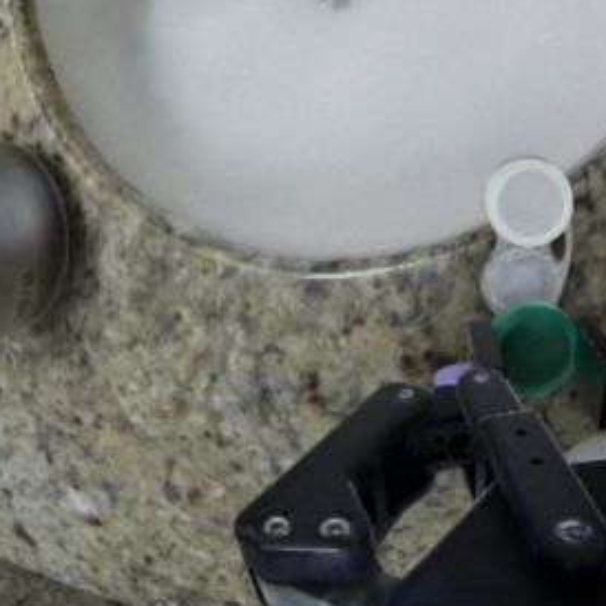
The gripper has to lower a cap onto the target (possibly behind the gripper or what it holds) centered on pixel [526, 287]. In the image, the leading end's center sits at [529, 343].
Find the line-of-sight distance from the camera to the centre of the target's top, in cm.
19.0 cm
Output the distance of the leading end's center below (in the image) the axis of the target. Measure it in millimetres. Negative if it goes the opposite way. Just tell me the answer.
14
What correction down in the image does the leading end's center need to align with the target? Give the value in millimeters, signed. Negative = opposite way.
-14
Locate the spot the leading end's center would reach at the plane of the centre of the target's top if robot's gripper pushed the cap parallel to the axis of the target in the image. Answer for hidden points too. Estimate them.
[519, 324]
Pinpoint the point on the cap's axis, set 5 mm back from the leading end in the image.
[532, 348]
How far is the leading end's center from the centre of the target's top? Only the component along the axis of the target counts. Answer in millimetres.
Can't tell exactly from this far: about 6 to 26 mm. A closer look would help.
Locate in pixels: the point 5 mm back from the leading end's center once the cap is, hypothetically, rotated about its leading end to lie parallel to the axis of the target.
[532, 348]
